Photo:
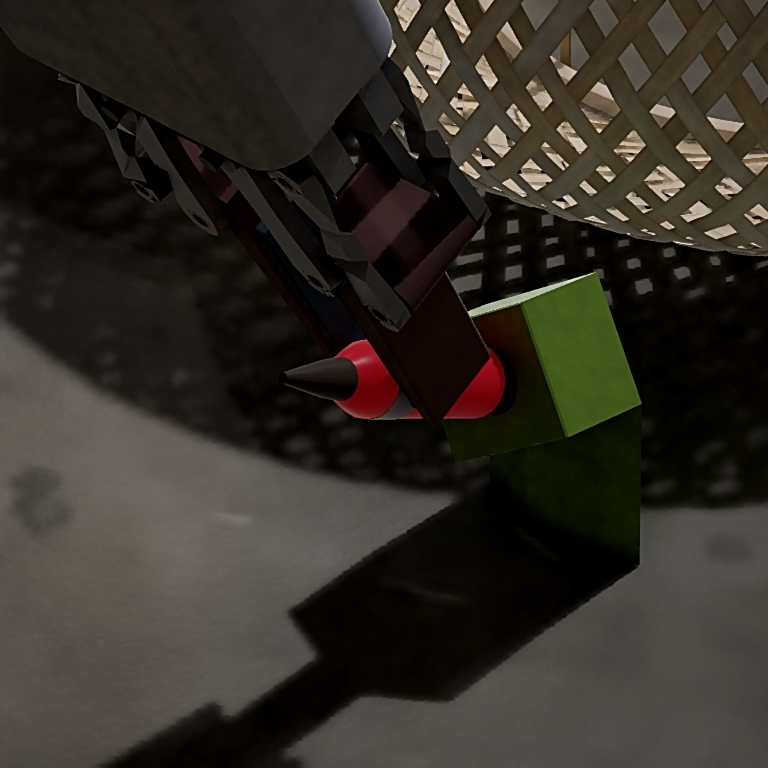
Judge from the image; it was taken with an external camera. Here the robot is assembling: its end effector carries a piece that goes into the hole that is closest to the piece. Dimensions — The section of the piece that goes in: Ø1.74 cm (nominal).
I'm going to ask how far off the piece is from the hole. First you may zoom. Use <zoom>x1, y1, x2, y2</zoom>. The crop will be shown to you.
<zoom>300, 280, 630, 610</zoom>
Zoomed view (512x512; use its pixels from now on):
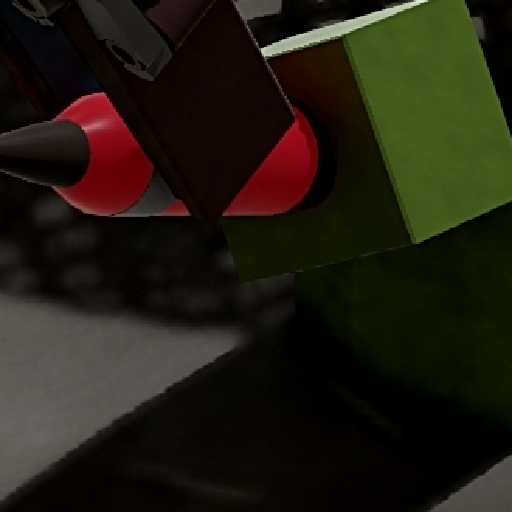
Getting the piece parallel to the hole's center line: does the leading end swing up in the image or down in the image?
up
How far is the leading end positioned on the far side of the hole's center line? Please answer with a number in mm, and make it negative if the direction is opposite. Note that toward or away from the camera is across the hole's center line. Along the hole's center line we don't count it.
-0.6
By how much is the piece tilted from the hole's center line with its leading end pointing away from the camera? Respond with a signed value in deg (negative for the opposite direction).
12
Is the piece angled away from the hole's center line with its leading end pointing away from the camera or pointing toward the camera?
away
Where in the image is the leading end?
(277, 156)
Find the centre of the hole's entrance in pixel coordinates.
(290, 152)
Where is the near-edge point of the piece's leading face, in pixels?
(321, 140)
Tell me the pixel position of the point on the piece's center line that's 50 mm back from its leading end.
(72, 153)
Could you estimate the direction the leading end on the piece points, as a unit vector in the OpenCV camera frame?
[0.61, 0.01, 0.79]
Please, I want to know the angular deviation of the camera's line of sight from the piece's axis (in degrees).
36 degrees
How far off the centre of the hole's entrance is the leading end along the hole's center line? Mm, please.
3.4 mm
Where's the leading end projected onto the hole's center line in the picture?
(275, 158)
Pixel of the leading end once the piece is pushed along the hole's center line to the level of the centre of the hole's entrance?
(292, 150)
